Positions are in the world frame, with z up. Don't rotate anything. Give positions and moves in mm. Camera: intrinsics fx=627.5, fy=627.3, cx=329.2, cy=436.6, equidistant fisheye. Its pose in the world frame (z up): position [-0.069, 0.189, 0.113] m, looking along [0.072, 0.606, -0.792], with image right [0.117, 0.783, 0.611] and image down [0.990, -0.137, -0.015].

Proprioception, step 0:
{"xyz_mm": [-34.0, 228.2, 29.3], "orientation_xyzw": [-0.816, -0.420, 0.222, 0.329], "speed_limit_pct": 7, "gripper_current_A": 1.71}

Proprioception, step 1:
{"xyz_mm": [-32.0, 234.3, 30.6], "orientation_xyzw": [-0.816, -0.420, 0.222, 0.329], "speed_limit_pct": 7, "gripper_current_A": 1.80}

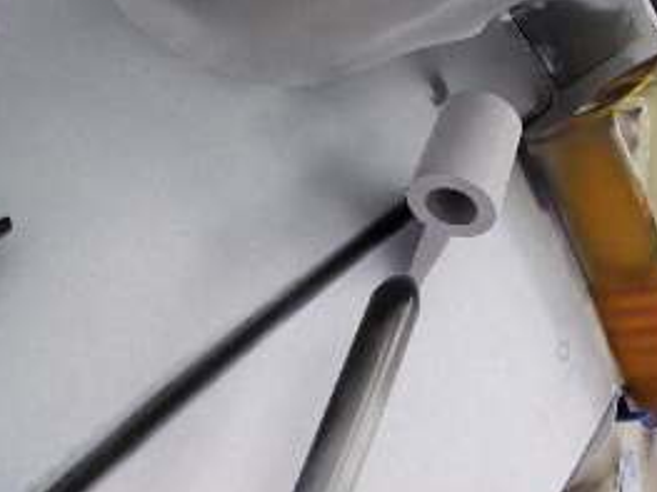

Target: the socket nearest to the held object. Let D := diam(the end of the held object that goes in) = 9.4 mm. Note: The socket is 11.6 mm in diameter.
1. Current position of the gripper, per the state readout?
[-32.0, 234.3, 30.6]
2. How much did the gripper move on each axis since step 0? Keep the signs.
[2.0, 6.1, 1.3]
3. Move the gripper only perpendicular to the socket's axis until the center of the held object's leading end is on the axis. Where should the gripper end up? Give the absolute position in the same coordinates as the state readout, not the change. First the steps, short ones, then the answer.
Now at [-32.0, 234.3, 30.6]
Move by [3.0, 4.5, -0.8]
x: -32.0 + 3.0 = -29.0
y: 234.3 + 4.5 = 238.8
z: 30.6 - 0.8 = 29.8
=> [-29.0, 238.8, 29.8]
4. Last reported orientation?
[-0.816, -0.420, 0.222, 0.329]
